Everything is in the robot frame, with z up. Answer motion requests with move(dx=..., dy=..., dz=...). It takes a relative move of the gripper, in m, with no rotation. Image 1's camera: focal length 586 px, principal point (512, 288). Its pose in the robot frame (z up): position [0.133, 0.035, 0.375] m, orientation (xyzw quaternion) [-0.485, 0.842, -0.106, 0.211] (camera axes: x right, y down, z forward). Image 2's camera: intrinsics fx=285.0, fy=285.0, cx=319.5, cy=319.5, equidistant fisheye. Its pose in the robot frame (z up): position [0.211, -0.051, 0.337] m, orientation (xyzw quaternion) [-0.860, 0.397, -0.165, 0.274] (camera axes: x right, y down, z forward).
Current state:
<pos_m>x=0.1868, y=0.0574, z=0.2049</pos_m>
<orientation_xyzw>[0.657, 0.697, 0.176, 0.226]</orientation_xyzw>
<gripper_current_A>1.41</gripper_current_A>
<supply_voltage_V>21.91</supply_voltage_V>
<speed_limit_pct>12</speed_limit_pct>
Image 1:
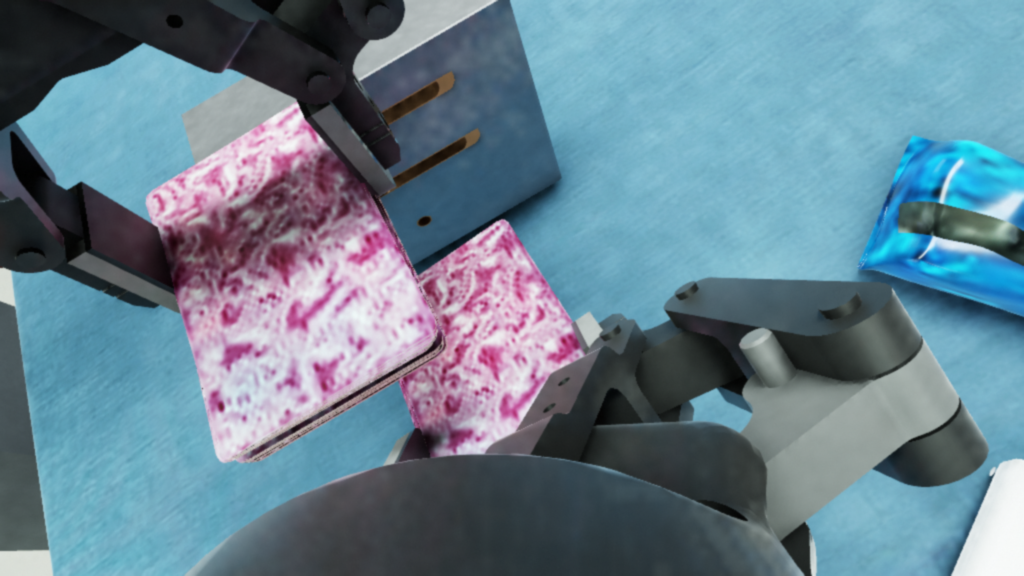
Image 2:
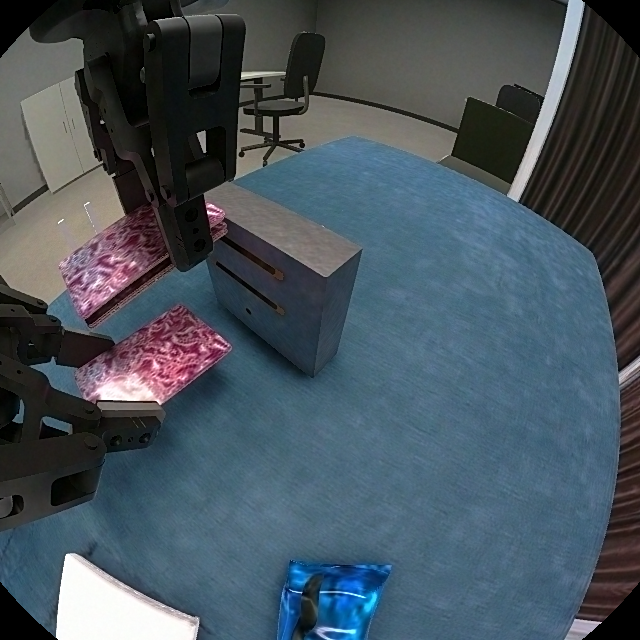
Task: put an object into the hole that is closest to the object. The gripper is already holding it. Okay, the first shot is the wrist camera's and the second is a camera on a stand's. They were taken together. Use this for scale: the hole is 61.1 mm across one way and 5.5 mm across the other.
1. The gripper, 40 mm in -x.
move(dx=-0.0400, dy=0.0000, dz=0.0000)
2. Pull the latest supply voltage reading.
21.91 V
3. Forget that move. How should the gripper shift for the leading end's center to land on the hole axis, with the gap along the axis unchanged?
move(dx=0.0000, dy=-0.0010, dz=0.0098)
